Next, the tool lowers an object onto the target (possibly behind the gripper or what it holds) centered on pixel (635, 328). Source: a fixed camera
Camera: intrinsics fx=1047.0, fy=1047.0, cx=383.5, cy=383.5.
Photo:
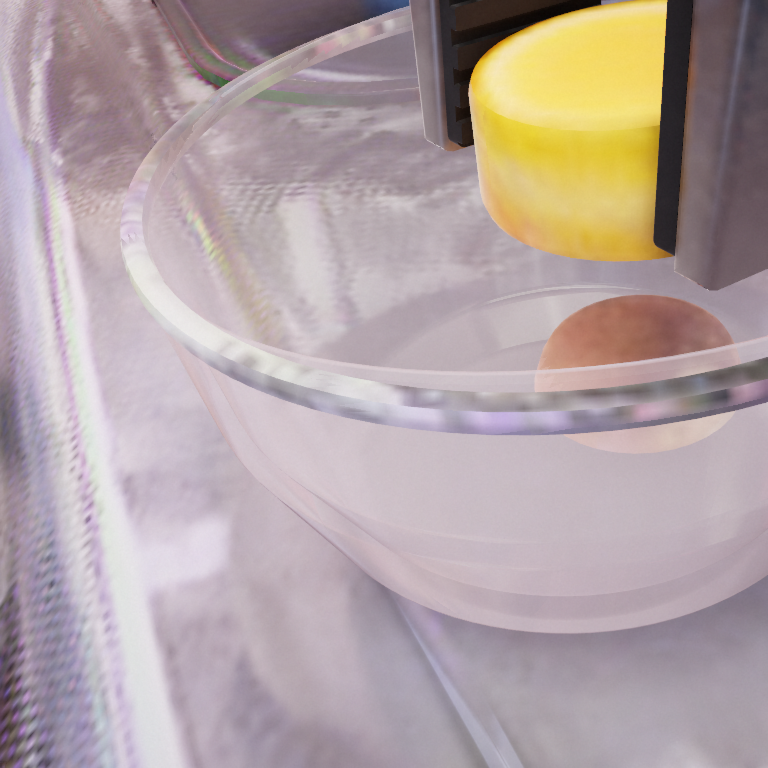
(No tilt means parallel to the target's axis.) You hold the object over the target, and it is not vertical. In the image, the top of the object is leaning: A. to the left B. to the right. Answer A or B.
A
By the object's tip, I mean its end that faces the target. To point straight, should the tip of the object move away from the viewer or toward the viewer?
toward
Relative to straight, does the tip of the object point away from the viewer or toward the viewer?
away
